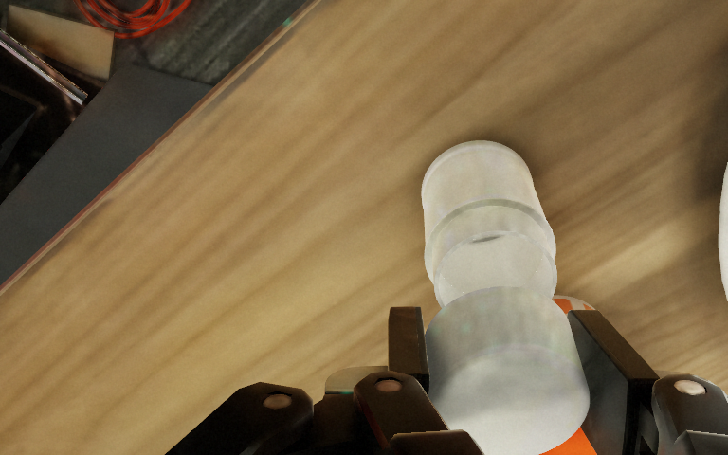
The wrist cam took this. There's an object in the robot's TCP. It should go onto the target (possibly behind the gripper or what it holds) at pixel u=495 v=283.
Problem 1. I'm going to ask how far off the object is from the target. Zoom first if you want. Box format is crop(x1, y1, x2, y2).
crop(350, 145, 660, 455)
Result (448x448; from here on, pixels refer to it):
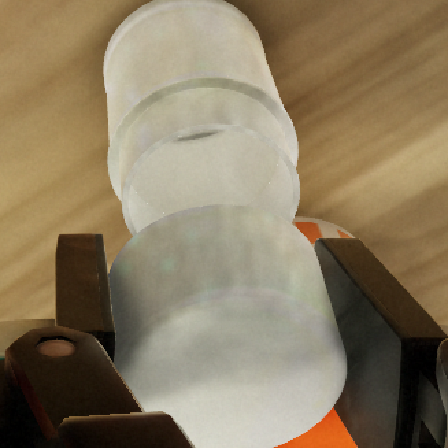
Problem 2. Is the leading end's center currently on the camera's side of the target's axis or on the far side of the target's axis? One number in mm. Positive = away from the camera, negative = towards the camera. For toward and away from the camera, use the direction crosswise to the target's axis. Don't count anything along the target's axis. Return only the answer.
2
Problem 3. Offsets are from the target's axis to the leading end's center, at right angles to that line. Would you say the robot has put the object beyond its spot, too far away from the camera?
Yes
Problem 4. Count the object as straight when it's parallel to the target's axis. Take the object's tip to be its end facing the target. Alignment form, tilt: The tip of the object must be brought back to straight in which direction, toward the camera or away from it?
The tip must be brought back 4° away from the camera.
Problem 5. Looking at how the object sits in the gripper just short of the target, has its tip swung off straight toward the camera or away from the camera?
Its tip has swung 4° toward the camera.
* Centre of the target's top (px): (211, 200)
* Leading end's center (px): (211, 285)
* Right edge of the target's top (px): (301, 183)
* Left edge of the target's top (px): (123, 217)
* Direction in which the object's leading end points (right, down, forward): [0.00, -0.58, 0.81]
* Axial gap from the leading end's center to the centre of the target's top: 18 mm
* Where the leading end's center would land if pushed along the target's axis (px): (197, 214)
